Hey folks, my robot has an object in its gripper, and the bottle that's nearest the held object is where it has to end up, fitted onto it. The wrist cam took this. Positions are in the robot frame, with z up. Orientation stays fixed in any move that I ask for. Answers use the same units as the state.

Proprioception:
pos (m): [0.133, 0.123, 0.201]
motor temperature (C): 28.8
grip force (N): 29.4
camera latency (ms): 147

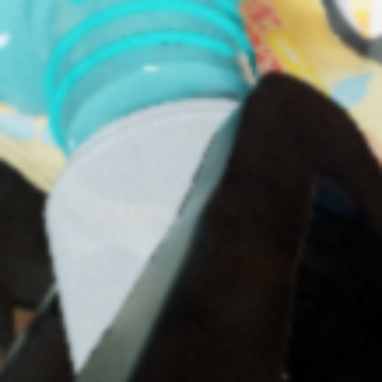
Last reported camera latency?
147 ms
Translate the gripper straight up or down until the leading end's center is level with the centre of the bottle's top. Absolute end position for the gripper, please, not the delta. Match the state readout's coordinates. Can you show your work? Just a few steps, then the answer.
Now at [0.133, 0.123, 0.201]
Move by [0.000, 0.000, -0.003]
x: 0.133 + 0.000 = 0.133
y: 0.123 + 0.000 = 0.123
z: 0.201 - 0.003 = 0.198
So: [0.133, 0.123, 0.198]
